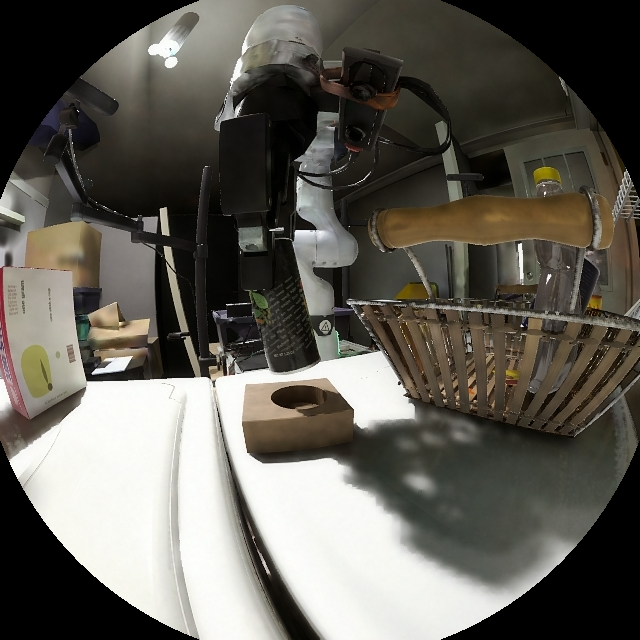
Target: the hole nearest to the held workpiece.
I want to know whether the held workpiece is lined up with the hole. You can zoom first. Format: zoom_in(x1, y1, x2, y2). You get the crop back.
zoom_in(190, 280, 390, 480)
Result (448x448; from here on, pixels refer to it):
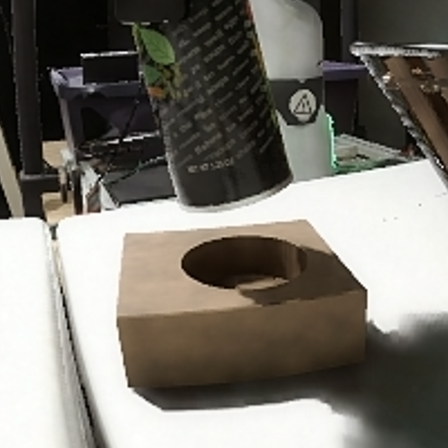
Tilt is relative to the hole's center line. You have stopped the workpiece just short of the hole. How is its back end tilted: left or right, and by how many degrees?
Left, 13°
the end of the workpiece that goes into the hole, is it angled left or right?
right
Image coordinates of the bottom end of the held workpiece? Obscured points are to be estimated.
(235, 191)
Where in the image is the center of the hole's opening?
(244, 259)
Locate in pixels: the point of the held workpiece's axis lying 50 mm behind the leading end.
(198, 47)
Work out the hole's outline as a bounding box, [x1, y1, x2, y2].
[181, 235, 308, 289]
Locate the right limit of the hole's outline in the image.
(308, 256)
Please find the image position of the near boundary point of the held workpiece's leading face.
(235, 209)
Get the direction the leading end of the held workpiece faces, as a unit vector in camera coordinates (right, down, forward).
[0.23, 0.97, 0.11]
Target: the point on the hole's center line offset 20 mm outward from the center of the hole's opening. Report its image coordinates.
(242, 206)
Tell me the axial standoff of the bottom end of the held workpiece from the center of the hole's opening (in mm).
24.6 mm
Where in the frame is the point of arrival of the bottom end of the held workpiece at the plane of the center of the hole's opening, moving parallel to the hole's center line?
(238, 256)
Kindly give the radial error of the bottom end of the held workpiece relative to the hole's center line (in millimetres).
3.4 mm
